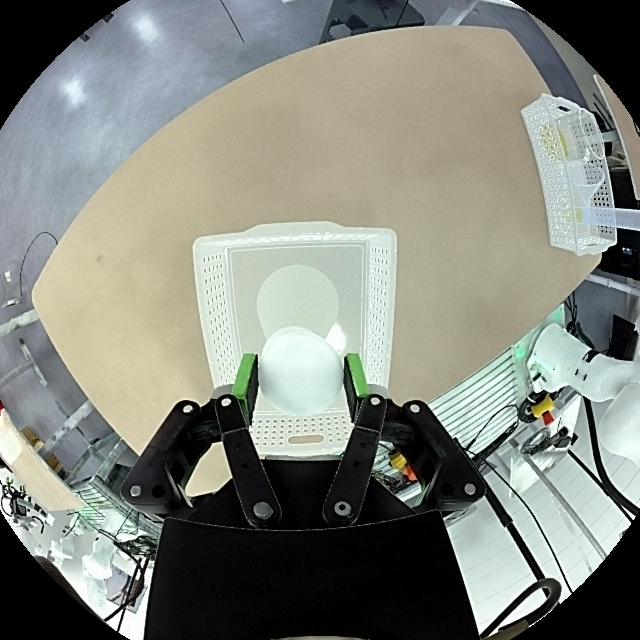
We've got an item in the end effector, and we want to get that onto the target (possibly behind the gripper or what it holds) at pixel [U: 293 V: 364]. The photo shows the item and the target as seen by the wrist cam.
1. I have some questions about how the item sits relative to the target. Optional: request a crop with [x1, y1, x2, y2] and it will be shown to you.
[220, 290, 370, 440]
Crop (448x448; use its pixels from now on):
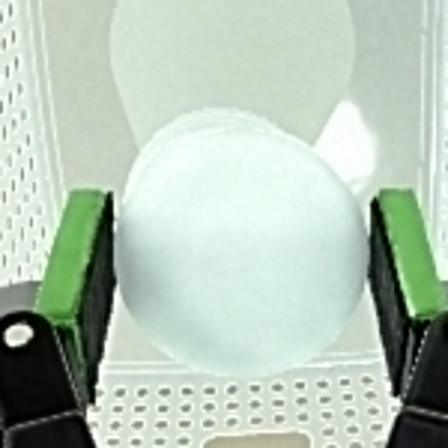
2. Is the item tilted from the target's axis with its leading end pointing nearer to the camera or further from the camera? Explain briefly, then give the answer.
If it were straight, the item would be seen about 29° from end-on
It's seen about 12° from end-on
Its tail end leans 29 - 12 = 17° nearer to the camera, so its leading end points further from the camera
So: Further
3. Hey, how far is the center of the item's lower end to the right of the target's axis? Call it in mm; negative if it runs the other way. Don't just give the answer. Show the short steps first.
Leading end at (241, 245), target at (220, 221)
Gap along the axis ≈ 10.1 mm
Pushed straight on, it lands at (241, 224)
Its miss has a component of 21.8 px to the right
Scale that way ≈ 4.36 px/mm
Offset = 21.8 / 4.36 = 5.0 mm
So: 5.0
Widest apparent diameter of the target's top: 197 px
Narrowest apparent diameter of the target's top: 174 px
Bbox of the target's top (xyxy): [122, 129, 318, 304]
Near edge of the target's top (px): (223, 127)
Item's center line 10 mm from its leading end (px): (241, 255)
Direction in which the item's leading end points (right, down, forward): [-0.07, 0.00, 1.00]
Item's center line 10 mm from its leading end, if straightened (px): (241, 269)
